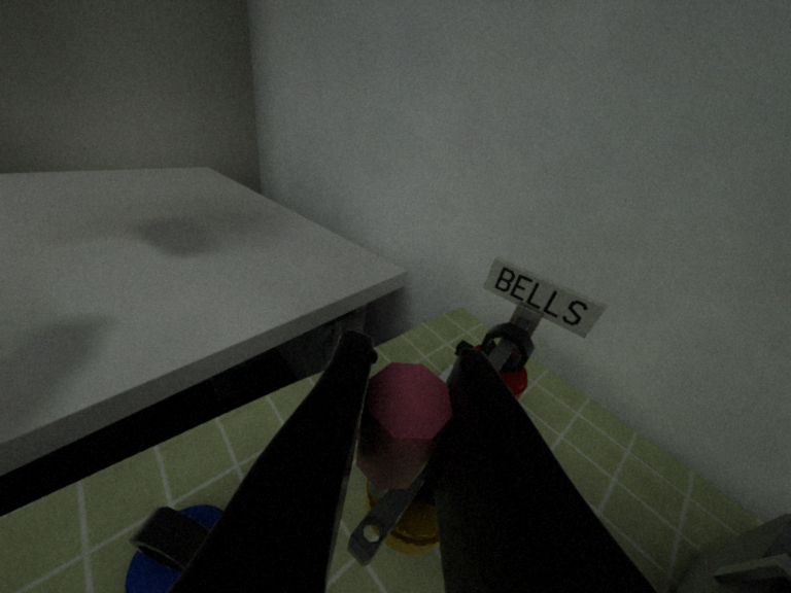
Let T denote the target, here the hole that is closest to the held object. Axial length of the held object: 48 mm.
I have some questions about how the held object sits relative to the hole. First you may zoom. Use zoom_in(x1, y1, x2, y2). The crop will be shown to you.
zoom_in(260, 410, 430, 580)
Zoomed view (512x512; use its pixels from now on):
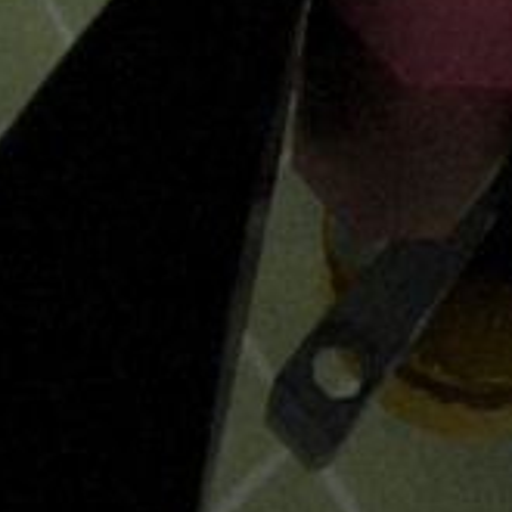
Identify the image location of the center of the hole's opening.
(341, 360)
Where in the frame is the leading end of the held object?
(349, 252)
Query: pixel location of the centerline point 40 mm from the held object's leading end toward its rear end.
(429, 28)
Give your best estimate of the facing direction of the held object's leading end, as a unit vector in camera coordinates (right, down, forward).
[-0.17, 0.76, 0.63]
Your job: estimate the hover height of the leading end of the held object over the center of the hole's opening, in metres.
0.0288 m
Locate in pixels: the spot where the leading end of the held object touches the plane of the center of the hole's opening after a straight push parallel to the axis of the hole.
(313, 370)
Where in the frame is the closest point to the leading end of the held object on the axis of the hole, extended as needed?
(382, 241)
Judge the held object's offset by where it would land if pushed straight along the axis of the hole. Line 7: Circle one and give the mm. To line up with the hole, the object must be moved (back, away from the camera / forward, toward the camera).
Back, away from the camera, 2.0 mm
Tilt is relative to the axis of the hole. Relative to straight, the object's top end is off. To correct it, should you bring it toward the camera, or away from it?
away
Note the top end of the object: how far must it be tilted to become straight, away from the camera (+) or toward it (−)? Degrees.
4.4°
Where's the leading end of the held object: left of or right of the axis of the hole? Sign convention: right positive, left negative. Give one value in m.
-0.0025
